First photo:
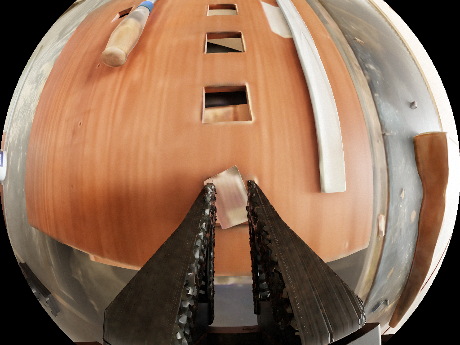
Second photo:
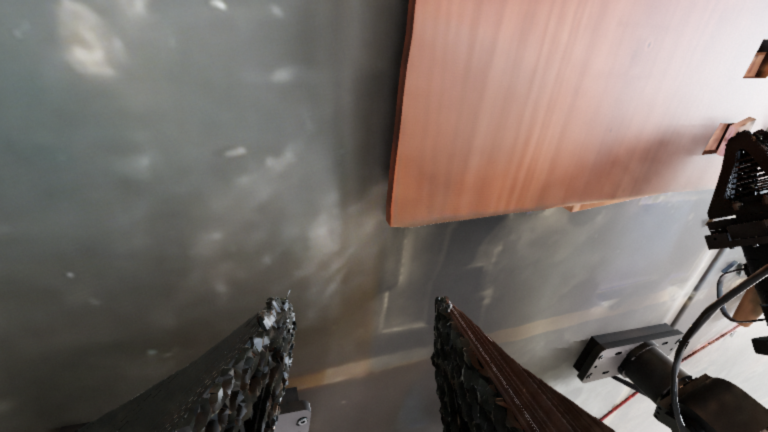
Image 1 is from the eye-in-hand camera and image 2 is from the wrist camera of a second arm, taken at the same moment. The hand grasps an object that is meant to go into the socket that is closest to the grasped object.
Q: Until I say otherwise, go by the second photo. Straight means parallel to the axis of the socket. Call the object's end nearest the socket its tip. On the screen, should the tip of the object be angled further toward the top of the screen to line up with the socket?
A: No
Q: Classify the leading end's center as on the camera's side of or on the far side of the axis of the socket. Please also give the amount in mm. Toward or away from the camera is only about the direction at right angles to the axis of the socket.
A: camera's side, 0.9 mm
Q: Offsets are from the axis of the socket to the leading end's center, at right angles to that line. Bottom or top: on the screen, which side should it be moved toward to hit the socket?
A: bottom
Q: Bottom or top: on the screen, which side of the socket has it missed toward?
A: top
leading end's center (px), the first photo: [229, 197]
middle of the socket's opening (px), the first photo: [229, 203]
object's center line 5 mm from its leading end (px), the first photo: [229, 199]
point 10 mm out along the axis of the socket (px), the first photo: [230, 205]
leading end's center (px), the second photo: [731, 136]
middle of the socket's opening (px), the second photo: [721, 138]
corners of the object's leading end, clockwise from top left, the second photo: [729, 124], [749, 116], [734, 146], [715, 154]
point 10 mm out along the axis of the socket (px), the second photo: [733, 141]
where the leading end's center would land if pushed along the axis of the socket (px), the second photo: [724, 133]
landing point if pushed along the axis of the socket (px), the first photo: [229, 196]
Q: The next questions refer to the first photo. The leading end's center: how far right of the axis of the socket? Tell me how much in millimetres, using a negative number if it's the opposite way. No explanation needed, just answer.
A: -0.3
